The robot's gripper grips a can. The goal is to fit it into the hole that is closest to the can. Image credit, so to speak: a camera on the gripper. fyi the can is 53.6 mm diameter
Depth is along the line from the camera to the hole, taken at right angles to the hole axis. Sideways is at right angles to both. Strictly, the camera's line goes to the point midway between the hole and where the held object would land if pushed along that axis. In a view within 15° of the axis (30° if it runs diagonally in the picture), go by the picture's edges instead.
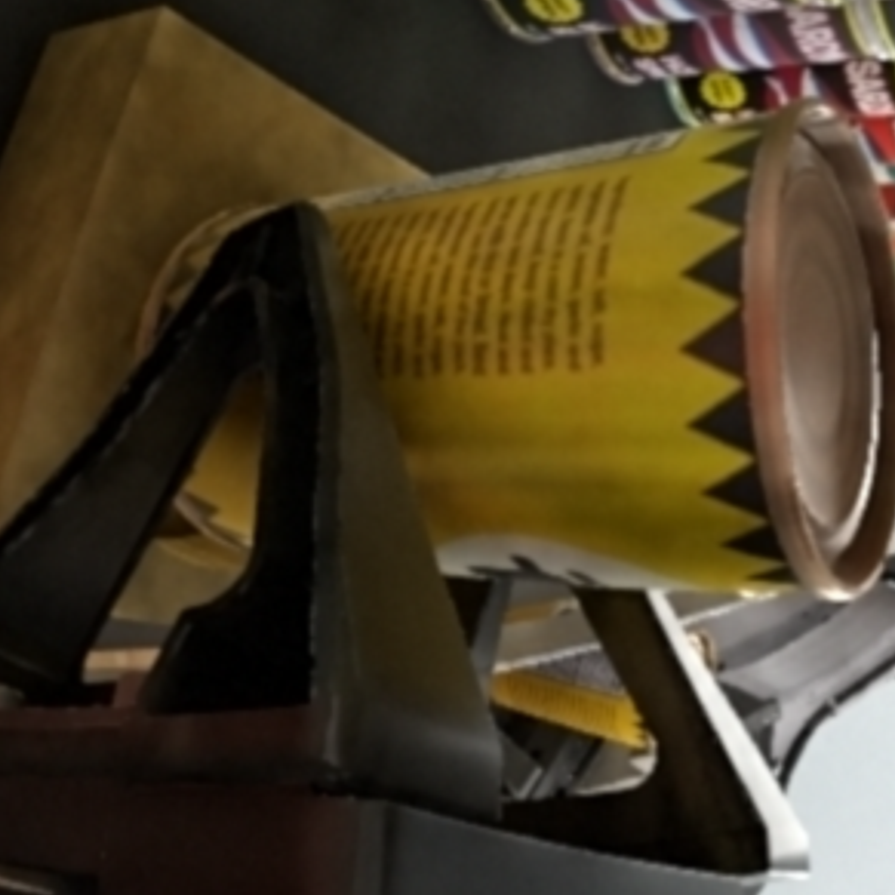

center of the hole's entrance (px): (251, 406)
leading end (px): (276, 379)
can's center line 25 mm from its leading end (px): (402, 376)
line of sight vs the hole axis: 40.2°
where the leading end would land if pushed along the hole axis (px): (238, 371)
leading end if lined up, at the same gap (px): (289, 415)
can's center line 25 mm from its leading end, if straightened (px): (396, 400)

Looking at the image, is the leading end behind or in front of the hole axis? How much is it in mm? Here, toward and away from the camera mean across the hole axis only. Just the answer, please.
4.0 mm in front

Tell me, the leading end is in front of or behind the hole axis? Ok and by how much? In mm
4.0 mm in front

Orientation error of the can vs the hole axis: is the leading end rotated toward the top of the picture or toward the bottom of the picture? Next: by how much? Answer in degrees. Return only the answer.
7.8° down
